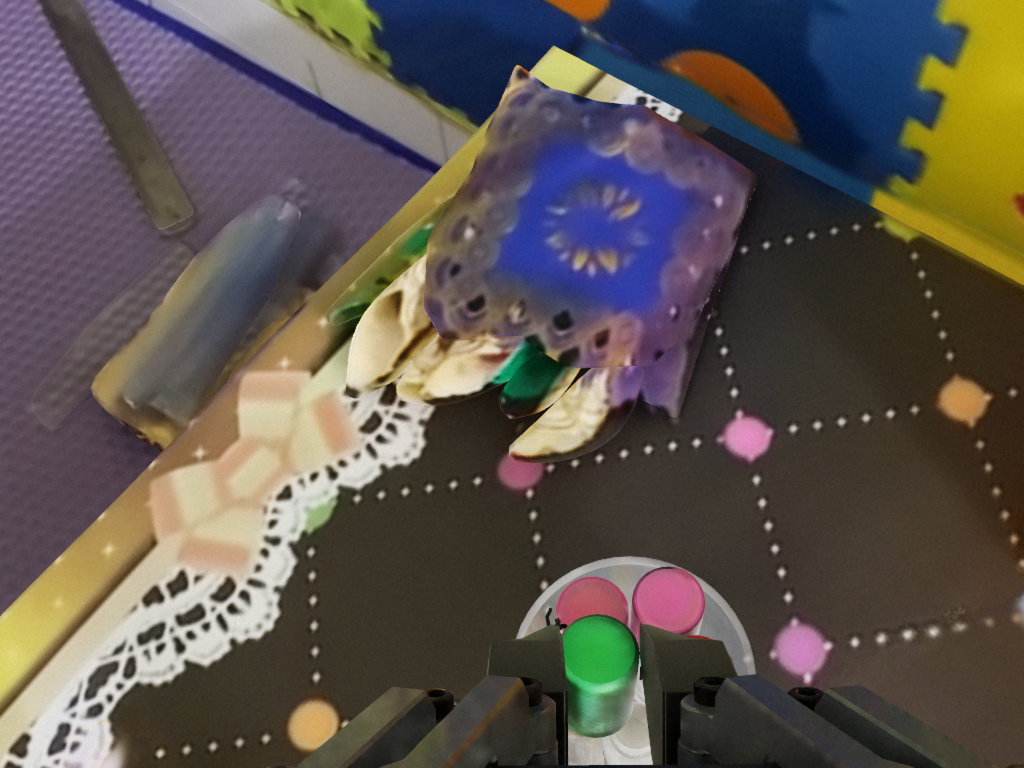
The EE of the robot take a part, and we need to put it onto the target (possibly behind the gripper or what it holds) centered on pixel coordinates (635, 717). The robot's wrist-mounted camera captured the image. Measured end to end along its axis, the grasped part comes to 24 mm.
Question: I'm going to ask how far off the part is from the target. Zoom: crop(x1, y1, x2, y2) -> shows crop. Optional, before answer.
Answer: crop(500, 588, 680, 768)
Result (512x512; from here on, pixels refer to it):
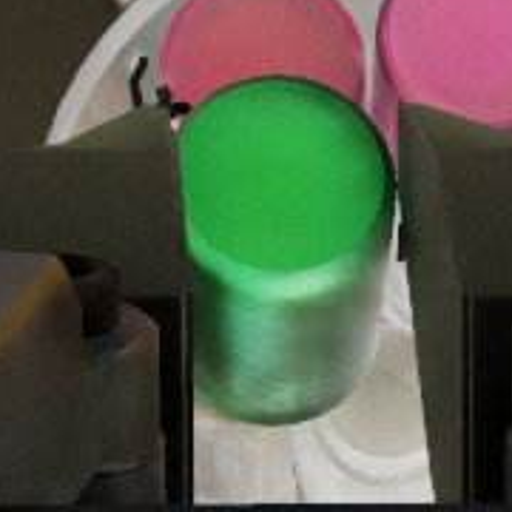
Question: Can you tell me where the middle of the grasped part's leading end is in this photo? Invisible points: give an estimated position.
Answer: [269, 319]
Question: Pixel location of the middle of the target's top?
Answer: [386, 369]
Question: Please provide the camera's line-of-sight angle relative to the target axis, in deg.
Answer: 12 degrees
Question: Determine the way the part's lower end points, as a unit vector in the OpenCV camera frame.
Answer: [0.03, 0.64, 0.77]
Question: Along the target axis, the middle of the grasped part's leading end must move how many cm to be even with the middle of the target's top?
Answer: Unclear when looking along the axis: probably 0.00 to 2.20 cm. A side view would help.
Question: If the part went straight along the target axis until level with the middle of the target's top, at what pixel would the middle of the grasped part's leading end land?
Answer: [273, 370]
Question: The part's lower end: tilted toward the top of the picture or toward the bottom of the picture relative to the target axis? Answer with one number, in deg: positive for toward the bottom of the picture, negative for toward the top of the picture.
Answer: 11
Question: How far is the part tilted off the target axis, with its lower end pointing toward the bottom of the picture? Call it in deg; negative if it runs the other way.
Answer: 11
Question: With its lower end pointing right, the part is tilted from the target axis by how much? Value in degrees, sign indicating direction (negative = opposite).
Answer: -3
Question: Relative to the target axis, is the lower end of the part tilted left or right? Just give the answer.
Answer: left
